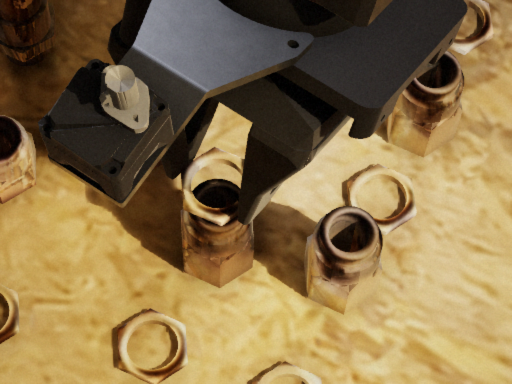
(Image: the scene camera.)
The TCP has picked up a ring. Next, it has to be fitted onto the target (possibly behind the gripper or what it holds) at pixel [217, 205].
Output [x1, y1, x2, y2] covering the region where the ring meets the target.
[150, 110, 280, 240]
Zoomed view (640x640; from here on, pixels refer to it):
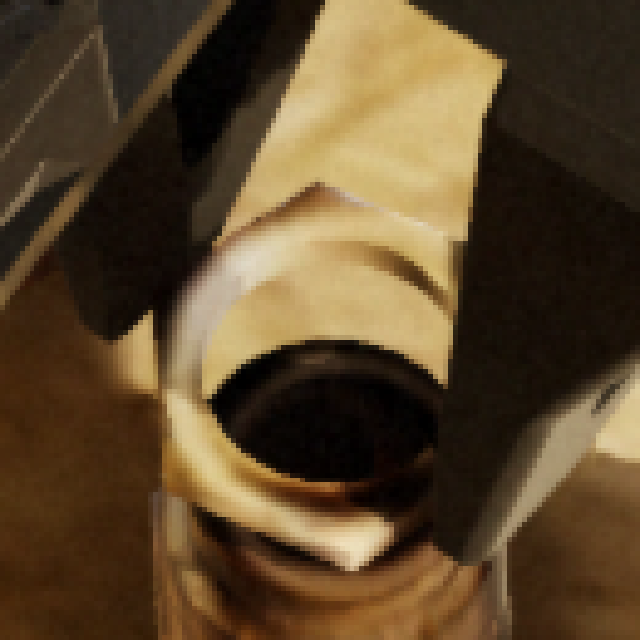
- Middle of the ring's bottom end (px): (334, 383)
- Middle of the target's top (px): (331, 470)
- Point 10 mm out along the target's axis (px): (332, 412)
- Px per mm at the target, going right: 13.9
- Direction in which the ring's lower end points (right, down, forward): [-0.01, 0.41, 0.91]
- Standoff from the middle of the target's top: 6.6 mm
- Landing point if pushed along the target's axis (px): (334, 422)
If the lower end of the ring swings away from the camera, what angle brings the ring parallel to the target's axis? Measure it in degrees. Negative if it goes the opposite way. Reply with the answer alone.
-1
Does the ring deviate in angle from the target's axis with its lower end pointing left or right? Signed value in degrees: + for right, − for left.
1
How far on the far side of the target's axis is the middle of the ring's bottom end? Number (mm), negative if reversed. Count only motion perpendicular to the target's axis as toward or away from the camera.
3.8
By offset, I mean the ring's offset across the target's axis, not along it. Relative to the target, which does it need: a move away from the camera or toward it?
toward
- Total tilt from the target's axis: 1°
